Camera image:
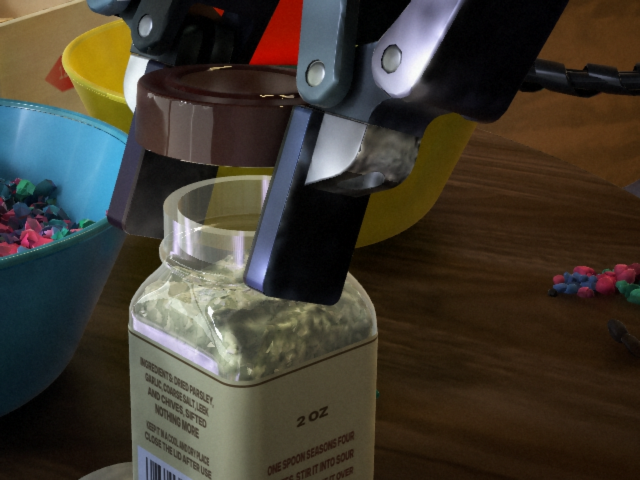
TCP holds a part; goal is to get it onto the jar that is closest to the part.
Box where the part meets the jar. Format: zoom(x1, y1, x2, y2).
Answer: zoom(70, 10, 390, 330)
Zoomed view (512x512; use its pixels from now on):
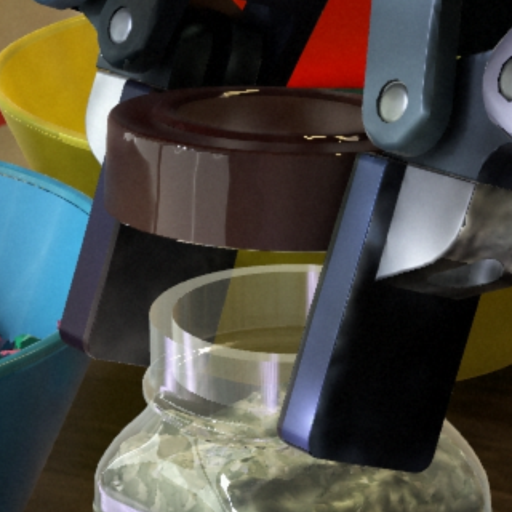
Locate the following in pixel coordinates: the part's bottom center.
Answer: (275, 210)
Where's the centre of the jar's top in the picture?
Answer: (292, 310)
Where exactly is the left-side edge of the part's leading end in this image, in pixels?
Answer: (103, 203)
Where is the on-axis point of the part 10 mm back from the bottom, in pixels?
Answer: (278, 135)
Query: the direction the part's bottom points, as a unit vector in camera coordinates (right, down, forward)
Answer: [-0.05, 0.96, 0.29]
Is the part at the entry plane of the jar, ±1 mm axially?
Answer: No
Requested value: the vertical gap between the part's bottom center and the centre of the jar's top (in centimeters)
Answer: 1.39
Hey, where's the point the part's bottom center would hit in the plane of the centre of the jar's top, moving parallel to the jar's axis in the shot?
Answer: (276, 310)
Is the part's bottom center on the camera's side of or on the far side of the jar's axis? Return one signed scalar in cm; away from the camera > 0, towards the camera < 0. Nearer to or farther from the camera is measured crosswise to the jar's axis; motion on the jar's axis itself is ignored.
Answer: +0.01
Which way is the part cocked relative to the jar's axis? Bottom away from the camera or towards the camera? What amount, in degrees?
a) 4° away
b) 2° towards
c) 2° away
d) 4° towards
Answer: d
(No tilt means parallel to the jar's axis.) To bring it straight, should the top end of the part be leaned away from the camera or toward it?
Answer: Lean it 4 degrees toward the camera.
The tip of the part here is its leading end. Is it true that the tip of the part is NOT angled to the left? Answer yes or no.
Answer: no
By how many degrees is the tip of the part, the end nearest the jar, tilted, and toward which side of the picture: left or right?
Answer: 3° to the left
